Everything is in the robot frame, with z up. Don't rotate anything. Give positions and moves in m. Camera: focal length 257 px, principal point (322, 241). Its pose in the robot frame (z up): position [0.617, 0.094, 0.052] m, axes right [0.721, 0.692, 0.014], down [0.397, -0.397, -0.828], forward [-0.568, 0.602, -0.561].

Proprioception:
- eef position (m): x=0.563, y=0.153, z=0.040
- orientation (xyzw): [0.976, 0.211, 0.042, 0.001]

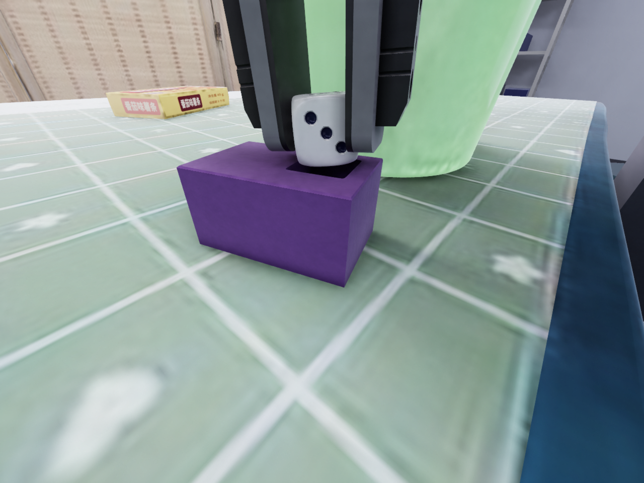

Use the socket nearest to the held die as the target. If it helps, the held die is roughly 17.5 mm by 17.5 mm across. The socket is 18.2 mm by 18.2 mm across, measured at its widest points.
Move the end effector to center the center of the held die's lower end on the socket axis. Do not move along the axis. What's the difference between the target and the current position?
x=0.001, y=-0.001, z=0.000
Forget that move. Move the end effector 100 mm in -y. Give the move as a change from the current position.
x=0.000, y=-0.100, z=0.000
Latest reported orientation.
[0.976, 0.211, 0.042, 0.001]
